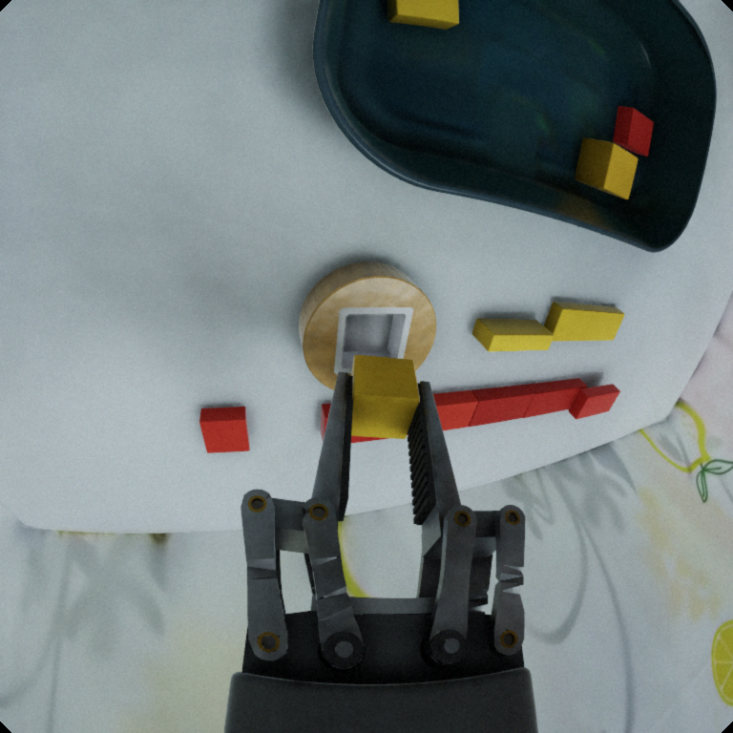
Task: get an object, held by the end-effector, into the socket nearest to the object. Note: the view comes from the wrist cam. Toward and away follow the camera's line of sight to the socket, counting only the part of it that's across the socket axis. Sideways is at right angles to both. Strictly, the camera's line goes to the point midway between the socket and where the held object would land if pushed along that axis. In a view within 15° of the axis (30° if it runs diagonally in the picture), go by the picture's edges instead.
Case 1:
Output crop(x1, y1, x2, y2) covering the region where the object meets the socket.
crop(300, 280, 480, 460)
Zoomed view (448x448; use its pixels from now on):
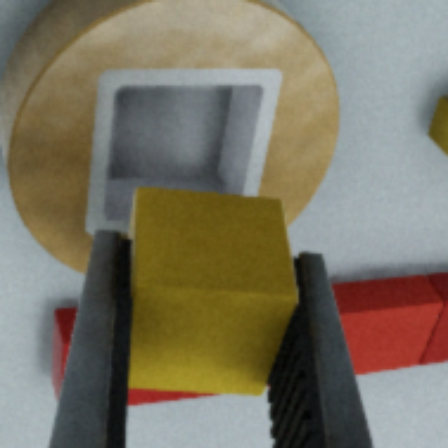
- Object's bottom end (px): (198, 244)
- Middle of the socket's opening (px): (181, 154)
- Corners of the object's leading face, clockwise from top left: (135, 181), (284, 195), (254, 298), (120, 287)
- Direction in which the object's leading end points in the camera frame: [-0.01, -0.68, 0.73]
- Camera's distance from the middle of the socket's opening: 18.4 cm
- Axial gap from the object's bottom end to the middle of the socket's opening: 0.017 m
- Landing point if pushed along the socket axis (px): (176, 196)
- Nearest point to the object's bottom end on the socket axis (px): (206, 199)
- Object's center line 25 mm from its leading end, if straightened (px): (238, 327)
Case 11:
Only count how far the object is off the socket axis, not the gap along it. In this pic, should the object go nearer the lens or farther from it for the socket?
Nearer
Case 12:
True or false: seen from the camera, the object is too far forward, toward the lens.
False
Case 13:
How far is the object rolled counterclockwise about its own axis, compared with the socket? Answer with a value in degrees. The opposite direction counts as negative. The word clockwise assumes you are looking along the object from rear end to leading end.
1
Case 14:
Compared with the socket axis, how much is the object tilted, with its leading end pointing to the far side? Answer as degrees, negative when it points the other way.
0
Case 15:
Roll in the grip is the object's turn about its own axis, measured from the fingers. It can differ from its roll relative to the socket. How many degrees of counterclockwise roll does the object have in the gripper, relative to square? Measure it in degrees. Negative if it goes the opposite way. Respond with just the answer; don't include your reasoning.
1
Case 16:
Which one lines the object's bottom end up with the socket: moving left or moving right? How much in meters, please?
Right, 0.005 m
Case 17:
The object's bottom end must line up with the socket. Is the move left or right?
Right
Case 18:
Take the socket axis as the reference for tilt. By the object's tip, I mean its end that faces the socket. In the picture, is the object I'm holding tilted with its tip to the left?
No
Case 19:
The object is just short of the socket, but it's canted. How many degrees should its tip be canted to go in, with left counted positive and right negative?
+16°
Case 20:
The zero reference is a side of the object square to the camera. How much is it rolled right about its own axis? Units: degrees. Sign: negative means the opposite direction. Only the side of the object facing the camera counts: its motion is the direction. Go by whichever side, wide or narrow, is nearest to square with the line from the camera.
11
